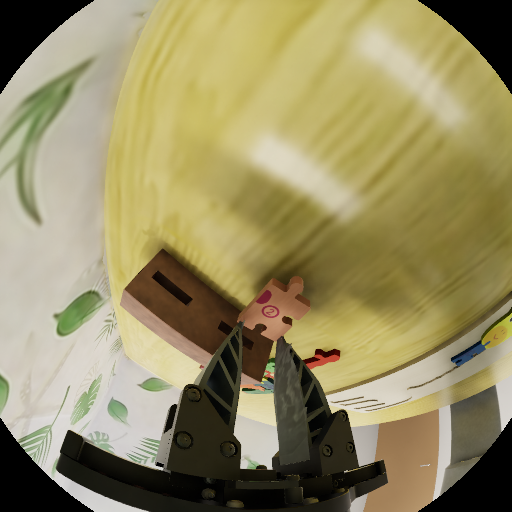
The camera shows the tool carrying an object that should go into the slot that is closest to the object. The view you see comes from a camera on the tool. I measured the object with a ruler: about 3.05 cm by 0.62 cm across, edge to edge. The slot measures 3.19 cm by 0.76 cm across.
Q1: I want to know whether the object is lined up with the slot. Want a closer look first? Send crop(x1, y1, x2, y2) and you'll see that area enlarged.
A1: crop(190, 230, 370, 410)
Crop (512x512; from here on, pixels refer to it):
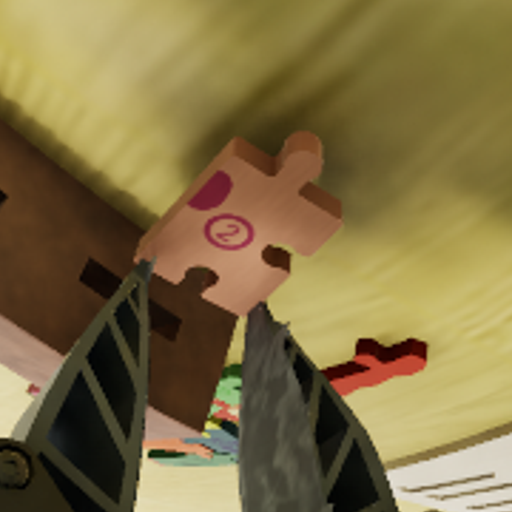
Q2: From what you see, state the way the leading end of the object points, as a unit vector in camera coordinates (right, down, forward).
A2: [-0.52, 0.69, 0.50]
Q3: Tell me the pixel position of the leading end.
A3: (192, 281)
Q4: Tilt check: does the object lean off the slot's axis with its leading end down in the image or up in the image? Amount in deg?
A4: Down, 14 degrees
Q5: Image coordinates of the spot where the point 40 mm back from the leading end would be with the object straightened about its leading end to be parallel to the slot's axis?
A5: (325, 224)
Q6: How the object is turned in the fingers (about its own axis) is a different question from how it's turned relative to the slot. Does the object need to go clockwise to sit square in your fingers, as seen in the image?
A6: No
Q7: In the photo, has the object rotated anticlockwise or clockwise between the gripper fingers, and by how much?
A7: It has rotated 6° clockwise between the fingers.
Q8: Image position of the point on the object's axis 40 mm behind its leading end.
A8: (302, 178)
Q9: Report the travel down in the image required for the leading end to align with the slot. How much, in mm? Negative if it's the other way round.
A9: -0.6
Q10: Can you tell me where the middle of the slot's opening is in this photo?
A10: (132, 301)
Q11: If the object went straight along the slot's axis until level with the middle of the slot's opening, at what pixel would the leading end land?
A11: (134, 303)
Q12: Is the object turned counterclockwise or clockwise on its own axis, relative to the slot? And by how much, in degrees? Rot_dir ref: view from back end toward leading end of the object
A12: Counterclockwise, 1 degree
